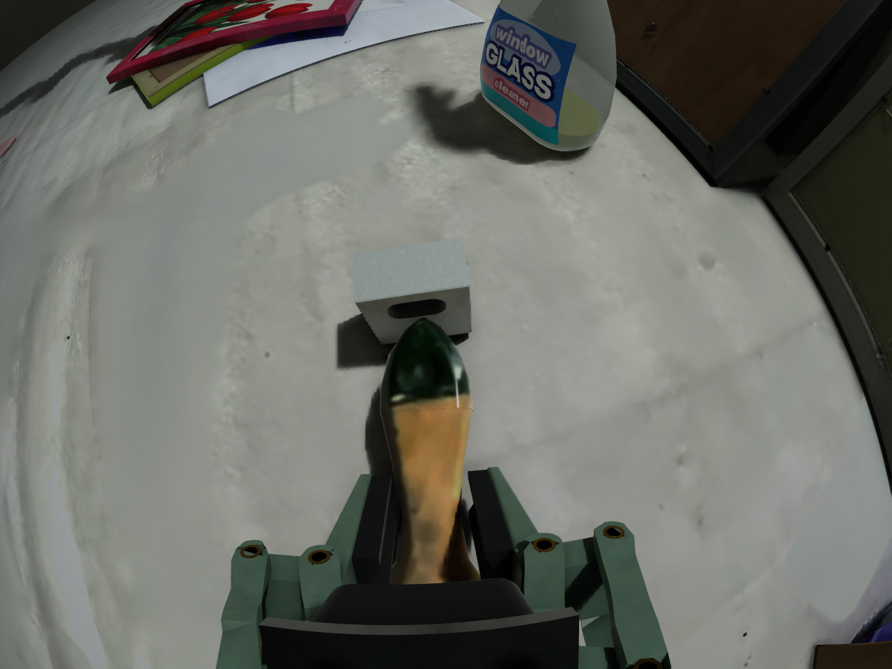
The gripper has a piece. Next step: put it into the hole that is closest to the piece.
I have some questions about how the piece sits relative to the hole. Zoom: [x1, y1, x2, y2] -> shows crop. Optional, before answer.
[270, 250, 530, 510]
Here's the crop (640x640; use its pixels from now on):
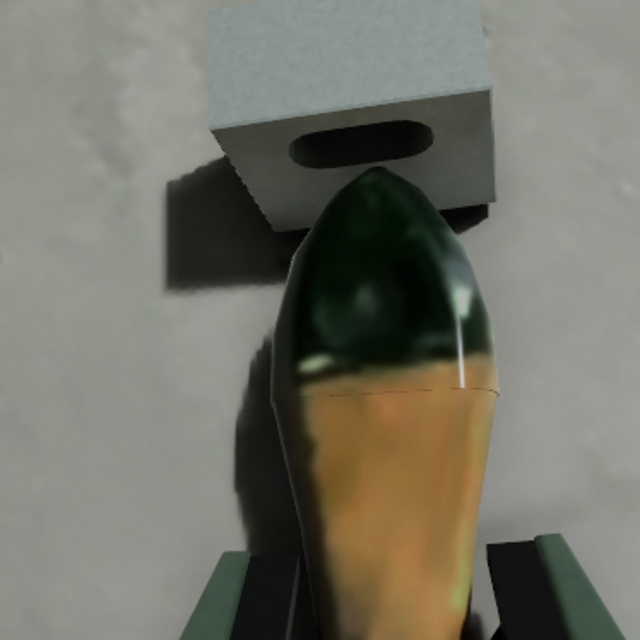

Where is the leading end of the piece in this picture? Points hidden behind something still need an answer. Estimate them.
[377, 171]

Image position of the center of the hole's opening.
[360, 145]

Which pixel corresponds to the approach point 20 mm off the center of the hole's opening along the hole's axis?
[371, 252]

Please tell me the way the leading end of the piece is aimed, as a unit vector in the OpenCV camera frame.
[-0.05, -0.92, 0.39]

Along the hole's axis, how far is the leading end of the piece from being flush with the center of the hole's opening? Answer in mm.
3.3 mm

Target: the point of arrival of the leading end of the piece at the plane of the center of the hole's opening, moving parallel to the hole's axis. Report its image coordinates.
[375, 154]

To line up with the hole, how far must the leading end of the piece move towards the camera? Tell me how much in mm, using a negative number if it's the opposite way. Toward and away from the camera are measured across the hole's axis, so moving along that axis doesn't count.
4.1

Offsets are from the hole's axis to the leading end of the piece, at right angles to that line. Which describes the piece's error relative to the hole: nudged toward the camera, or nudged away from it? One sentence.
It's nudged away from the camera.

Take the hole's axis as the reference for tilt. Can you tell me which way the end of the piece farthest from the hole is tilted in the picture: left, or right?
Left

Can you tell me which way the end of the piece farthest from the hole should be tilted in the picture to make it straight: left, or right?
Right
